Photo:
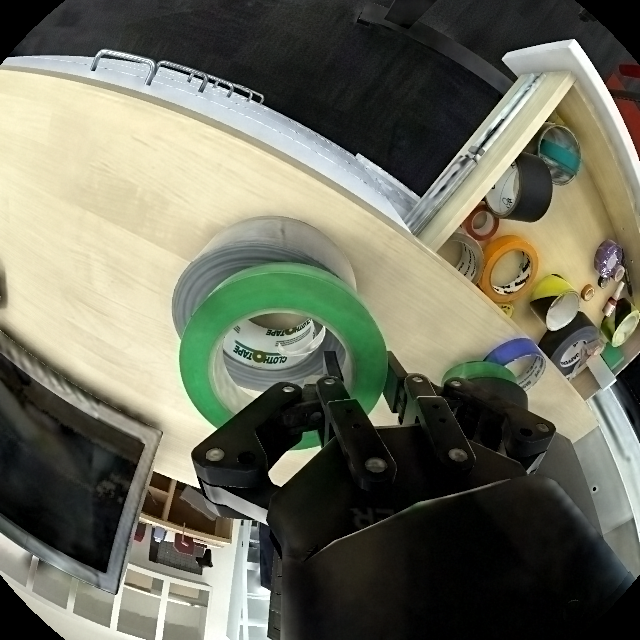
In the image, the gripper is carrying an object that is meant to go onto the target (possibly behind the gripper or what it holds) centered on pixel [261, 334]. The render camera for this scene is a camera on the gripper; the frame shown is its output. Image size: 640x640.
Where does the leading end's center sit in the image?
(282, 356)

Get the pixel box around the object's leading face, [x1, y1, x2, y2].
[192, 262, 377, 425]

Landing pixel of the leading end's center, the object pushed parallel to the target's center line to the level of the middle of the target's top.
(287, 329)

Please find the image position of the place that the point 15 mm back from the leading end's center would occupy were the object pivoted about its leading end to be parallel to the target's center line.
(279, 375)

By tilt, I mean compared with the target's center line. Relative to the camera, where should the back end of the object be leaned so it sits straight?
Away from the camera

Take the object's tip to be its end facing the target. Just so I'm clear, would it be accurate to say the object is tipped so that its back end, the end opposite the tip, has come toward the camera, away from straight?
Yes

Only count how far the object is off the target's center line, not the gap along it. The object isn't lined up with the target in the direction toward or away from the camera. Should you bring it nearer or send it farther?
Farther

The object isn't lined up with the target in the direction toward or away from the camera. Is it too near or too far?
Too near

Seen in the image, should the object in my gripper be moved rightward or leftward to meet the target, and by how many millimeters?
Leftward, 16.4 mm

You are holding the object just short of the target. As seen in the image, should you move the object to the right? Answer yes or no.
No

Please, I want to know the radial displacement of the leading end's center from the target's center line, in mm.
19.7
